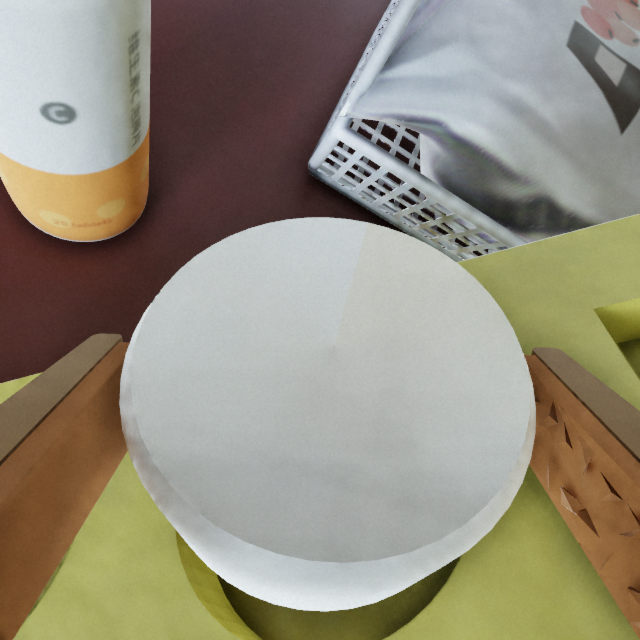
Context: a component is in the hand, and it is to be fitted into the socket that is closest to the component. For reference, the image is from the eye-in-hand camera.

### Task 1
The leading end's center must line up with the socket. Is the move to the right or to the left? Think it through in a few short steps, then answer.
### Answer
Leading end at [321, 424], socket at [314, 466]
Gap along the axis ≈ 12.3 mm
Pushed straight in, it lands at [340, 454]
Its miss has a component of 25.9 px to the right
Scale that way ≈ 5.27 px/mm
Offset = 25.9 / 5.27 = 4.9 mm
=> Left
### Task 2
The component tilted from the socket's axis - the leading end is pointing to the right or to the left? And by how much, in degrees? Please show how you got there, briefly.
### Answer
Leading end at [321, 424]
20 mm back along its center line: [332, 359]
If it were straight, that would be at [277, 356]
The difference has a component of 52.8 px to the right
At about 7.45 px/mm, that's 52.8 / 7.45 = 7.1 mm
Its tail end leans asin(7.1 / 20) = 21° that way, so its leading end points to the left
=> 21 deg left
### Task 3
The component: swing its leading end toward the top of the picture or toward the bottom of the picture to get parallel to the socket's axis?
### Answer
Down
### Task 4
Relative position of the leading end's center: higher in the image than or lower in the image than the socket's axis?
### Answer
Higher
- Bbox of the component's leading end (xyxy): [157, 303, 478, 611]
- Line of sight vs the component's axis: 24 deg
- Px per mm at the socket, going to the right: 5.2
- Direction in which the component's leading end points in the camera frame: [-0.07, 0.60, 0.79]
